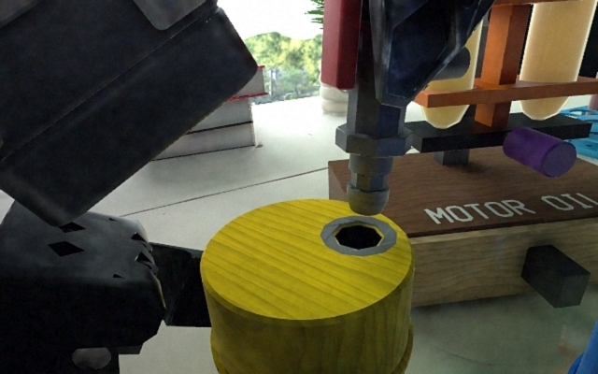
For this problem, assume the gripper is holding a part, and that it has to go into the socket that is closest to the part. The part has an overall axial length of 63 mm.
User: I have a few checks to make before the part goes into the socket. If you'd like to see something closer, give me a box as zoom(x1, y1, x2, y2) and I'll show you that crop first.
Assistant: zoom(260, 70, 510, 320)
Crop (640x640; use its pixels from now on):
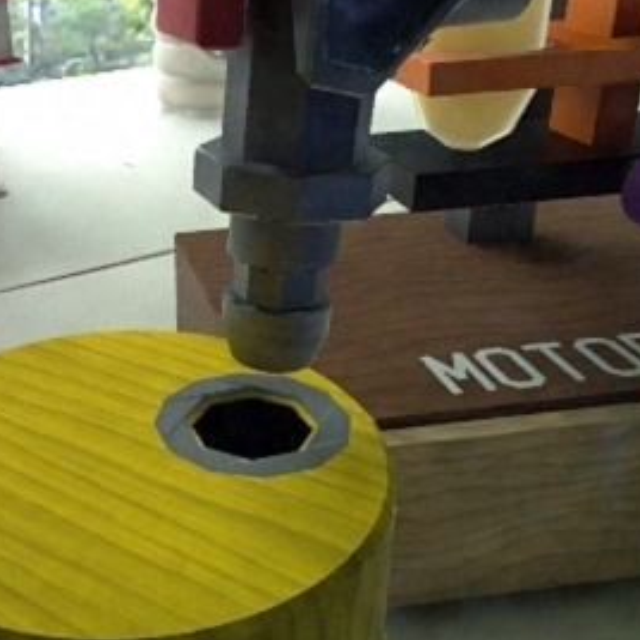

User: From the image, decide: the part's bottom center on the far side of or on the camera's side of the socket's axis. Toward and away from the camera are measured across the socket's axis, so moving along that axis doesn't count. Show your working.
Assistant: Bottom at [270, 355], socket at [252, 420]
Gap along the axis ≈ 6.9 mm
Pushed straight in, it lands at [269, 406]
Its miss has a component of 14.2 px away from the camera
Scale that way ≈ 4.55 px/mm
Offset = 14.2 / 4.55 = 3.1 mm
Answer: Far side

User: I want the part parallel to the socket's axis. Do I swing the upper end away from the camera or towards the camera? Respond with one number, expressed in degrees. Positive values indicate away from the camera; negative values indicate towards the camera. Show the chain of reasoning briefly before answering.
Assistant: Bottom at [270, 355]
30 mm back along its center line: [299, 93]
If it were straight, that would be at [277, 94]
The difference has a component of 2.4 px away from the camera
At about 2.11 px/mm, that's 2.4 / 2.11 = 1.1 mm
Its upper end leans asin(1.1 / 30) = 2° that way, so its bottom points towards the camera
Answer: -2

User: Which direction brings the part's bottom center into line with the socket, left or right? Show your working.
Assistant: Bottom at [270, 355], socket at [252, 420]
Gap along the axis ≈ 6.9 mm
Pushed straight in, it lands at [269, 406]
Its miss has a component of 17.4 px right
Scale that way ≈ 8.65 px/mm
Offset = 17.4 / 8.65 = 2.0 mm
Answer: Left

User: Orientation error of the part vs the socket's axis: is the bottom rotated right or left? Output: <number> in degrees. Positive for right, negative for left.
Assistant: -4
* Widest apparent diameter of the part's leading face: 91 px
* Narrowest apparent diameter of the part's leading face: 39 px
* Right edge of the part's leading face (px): [316, 360]
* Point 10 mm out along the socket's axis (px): [253, 343]
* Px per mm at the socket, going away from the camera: 4.7
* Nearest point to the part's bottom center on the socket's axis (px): [252, 368]
